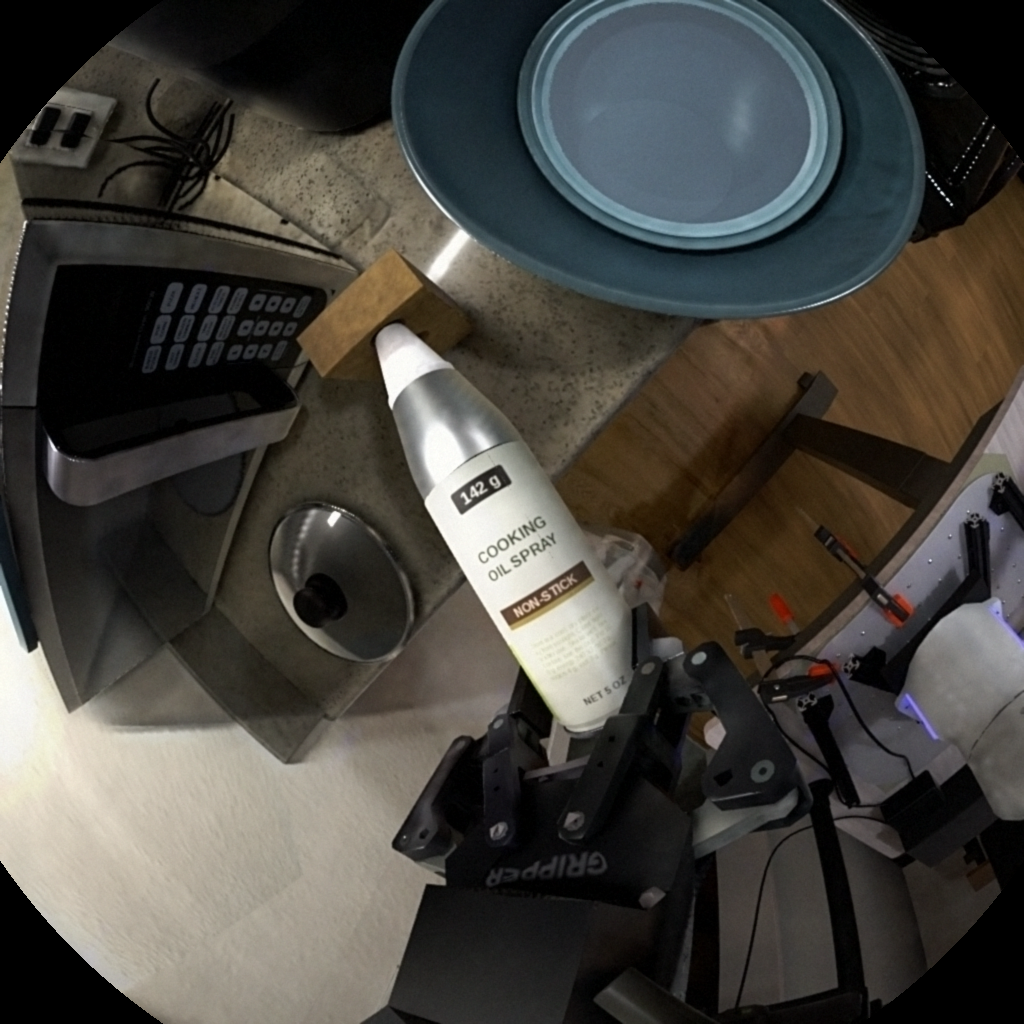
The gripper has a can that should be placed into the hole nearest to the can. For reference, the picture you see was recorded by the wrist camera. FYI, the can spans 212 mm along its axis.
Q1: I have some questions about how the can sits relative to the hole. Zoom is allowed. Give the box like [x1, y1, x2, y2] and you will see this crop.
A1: [320, 280, 490, 450]
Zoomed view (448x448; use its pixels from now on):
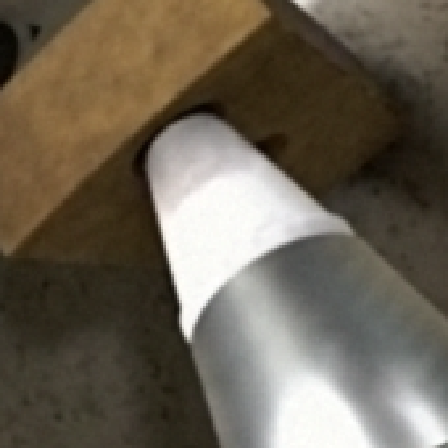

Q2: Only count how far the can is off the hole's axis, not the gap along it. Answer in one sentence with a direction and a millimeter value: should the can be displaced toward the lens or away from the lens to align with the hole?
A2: It should be displaced 5.5 mm away from the lens.

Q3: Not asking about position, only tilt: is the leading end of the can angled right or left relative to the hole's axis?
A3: Right

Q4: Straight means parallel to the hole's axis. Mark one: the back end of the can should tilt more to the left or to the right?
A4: right

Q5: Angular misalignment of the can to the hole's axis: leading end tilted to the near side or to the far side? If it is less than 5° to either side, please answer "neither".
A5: Far side

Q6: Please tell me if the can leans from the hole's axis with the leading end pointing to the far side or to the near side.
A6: Far side

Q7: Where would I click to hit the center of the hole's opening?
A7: (178, 139)

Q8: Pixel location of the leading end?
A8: (182, 139)

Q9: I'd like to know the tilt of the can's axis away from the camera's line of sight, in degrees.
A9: 53

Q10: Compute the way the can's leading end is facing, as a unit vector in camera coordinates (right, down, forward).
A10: [-0.52, -0.84, 0.14]

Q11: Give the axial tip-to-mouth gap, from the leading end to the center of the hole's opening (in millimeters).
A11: 2.7

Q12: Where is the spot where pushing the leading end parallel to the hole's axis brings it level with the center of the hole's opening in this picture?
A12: (175, 130)

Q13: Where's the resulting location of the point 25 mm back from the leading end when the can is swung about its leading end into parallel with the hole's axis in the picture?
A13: (252, 232)

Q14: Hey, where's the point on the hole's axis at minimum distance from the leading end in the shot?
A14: (185, 149)
